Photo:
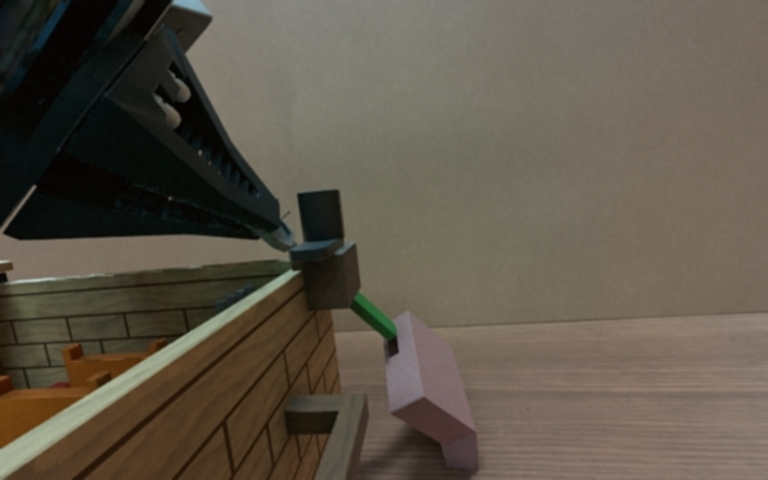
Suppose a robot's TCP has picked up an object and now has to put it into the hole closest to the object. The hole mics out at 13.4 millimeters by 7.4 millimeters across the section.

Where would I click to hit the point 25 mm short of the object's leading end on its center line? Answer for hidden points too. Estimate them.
(365, 309)

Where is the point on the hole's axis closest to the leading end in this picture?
(389, 343)

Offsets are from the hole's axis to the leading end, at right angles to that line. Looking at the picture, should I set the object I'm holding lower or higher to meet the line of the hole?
lower

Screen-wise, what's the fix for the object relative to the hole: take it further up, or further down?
Take it further down on the screen.

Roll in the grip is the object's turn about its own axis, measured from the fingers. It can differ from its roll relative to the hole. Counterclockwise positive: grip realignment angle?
-7°

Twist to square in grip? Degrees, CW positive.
+7°

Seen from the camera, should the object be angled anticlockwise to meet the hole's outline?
No

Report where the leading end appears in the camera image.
(393, 333)

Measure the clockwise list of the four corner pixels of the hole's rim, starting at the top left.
(387, 339), (396, 334), (399, 352), (389, 358)

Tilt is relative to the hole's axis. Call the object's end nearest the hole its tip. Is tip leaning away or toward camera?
toward

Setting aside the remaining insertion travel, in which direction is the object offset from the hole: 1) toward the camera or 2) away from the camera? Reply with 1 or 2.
2

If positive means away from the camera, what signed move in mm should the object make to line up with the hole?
-2.1 mm

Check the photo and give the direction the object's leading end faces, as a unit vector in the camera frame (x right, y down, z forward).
[0.64, 0.66, 0.40]

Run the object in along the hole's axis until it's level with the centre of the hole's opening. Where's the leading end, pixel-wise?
(396, 336)

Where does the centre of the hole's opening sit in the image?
(393, 345)

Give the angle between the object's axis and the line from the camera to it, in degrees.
54

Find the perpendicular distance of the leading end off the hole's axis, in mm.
6.1
